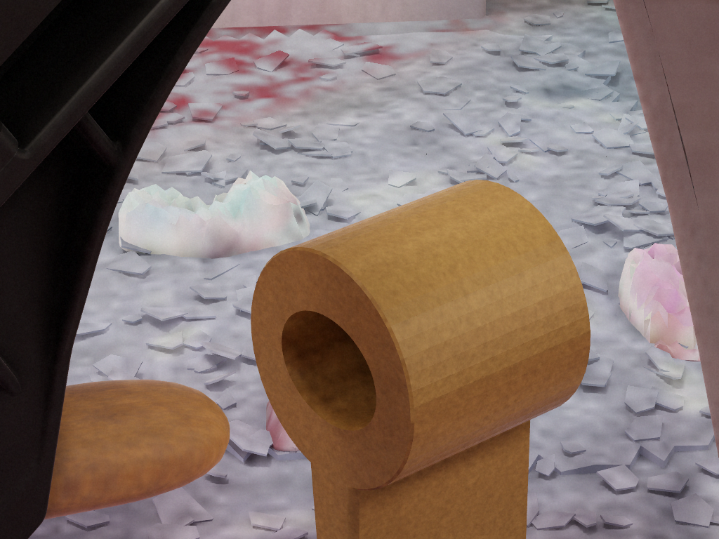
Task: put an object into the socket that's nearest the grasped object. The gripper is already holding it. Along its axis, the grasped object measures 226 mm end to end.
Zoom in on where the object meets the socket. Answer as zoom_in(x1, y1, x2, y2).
zoom_in(10, 99, 450, 539)
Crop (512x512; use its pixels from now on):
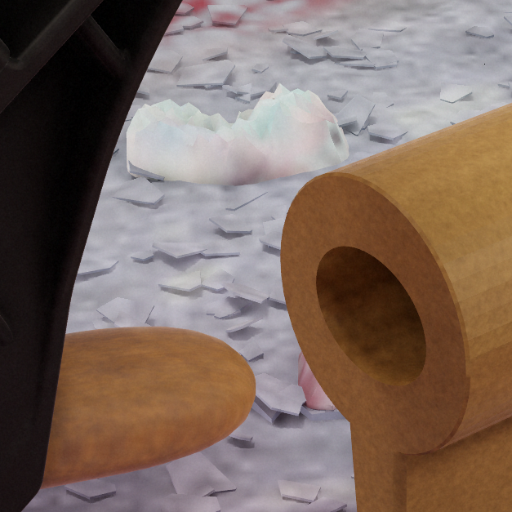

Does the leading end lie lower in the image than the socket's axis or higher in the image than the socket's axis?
Lower

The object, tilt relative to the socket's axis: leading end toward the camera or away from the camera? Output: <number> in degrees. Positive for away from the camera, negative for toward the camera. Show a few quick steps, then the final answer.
If it were straight, the object would be seen about 60° from end-on
It's seen about 54° from end-on
Its back end leans 60 - 54 = 6° toward the camera, so its leading end points away from the camera
Answer: 6

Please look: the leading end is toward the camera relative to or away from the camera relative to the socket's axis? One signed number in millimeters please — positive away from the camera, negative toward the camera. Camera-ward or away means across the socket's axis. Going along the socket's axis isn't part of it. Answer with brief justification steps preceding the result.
Leading end at (244,378), socket at (370,316)
Gap along the axis ≈ 27.3 mm
Pushed straight in, it lands at (364,327)
Its miss has a component of 9.6 px away from the camera
Scale that way ≈ 3.01 px/mm
Offset = 9.6 / 3.01 = 3.2 mm
Answer: 3.2

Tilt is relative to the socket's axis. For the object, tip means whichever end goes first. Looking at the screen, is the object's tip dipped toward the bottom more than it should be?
Yes

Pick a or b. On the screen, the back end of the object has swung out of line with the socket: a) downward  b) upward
b
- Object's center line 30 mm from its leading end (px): (103,402)
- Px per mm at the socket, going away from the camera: 3.0
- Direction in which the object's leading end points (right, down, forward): [0.76, -0.10, 0.64]
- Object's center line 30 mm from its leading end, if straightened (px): (103,437)
